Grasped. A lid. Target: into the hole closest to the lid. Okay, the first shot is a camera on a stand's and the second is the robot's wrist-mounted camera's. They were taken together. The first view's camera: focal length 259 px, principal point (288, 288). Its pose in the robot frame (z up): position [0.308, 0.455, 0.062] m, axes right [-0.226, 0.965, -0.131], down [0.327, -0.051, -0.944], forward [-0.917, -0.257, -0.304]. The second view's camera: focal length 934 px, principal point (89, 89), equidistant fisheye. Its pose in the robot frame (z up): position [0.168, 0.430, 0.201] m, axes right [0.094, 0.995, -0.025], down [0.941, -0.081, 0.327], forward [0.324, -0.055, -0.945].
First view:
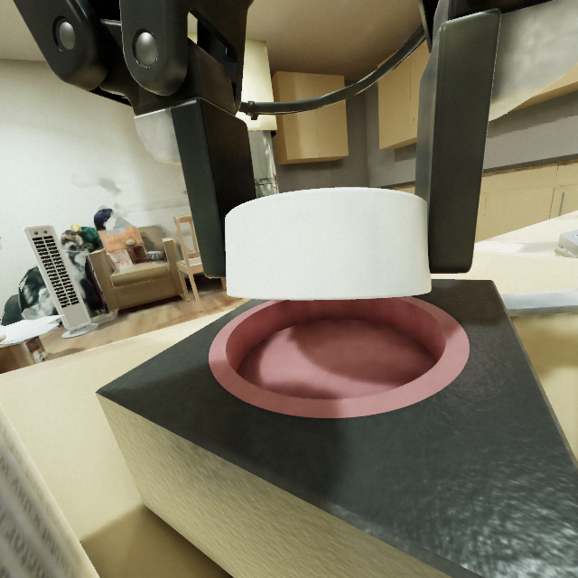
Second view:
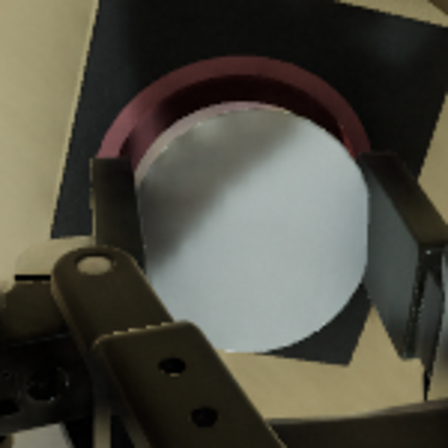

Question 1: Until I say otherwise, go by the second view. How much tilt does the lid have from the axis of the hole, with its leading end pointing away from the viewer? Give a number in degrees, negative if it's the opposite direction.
15

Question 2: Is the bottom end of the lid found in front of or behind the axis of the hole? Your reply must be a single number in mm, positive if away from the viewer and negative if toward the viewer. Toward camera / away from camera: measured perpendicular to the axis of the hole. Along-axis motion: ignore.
0.5

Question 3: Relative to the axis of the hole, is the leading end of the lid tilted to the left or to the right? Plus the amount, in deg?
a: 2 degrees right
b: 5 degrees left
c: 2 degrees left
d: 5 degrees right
b

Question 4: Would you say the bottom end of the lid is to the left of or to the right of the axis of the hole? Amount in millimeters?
Left, 0.2 mm
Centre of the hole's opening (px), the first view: (327, 326)
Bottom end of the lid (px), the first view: (323, 291)
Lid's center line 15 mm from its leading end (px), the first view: (322, 227)
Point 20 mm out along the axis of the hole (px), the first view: (320, 245)
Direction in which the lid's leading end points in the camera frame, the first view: [0.03, 1.00, 0.05]
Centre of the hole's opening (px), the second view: (235, 193)
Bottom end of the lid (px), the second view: (240, 216)
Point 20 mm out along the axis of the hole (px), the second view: (248, 240)
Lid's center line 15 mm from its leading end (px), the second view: (252, 232)
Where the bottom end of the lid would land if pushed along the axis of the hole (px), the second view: (234, 195)
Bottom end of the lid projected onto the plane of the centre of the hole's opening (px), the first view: (327, 327)
